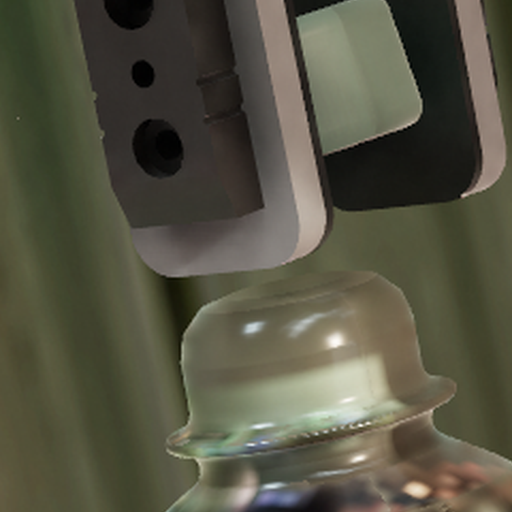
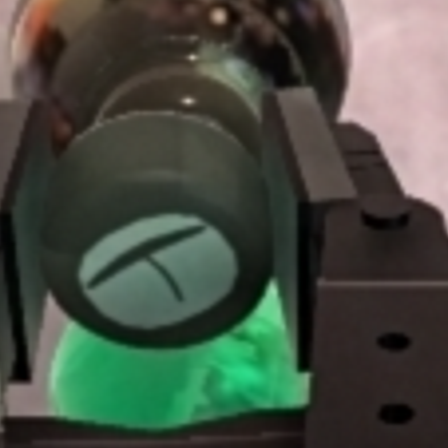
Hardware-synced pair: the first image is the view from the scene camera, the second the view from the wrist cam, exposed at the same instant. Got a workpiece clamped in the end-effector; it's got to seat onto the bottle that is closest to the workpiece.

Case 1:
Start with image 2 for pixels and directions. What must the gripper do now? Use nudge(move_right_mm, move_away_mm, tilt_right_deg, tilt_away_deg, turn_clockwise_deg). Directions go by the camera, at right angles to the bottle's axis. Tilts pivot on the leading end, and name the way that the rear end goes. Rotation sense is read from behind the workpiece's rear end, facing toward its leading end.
nudge(3.0, 3.0, 0, -9, 0)

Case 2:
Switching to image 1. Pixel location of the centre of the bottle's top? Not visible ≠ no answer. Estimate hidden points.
[286, 285]

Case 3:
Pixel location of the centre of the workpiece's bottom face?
[299, 163]

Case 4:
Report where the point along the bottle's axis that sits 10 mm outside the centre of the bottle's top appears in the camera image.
[267, 196]

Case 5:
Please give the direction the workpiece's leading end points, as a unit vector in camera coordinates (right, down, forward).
[0.33, 0.94, -0.02]

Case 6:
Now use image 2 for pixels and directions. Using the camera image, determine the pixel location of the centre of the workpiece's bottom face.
[157, 199]

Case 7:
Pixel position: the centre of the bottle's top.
[178, 176]

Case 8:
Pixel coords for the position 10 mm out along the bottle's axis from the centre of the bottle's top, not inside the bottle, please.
[180, 208]

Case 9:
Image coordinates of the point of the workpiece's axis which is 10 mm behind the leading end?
[158, 246]

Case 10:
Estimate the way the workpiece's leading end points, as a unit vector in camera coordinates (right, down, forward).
[-0.06, -0.38, 0.92]

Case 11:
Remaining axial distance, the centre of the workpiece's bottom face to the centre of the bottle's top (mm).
13 mm

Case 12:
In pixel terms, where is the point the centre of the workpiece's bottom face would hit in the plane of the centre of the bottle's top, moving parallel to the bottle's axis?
[157, 158]

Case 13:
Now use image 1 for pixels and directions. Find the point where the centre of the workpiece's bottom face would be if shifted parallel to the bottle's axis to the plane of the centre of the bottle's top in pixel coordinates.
[323, 277]

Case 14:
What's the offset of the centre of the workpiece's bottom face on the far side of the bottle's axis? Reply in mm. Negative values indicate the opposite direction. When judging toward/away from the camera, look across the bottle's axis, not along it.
1

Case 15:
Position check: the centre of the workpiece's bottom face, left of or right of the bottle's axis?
Right

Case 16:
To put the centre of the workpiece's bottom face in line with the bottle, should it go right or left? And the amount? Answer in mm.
4 mm left
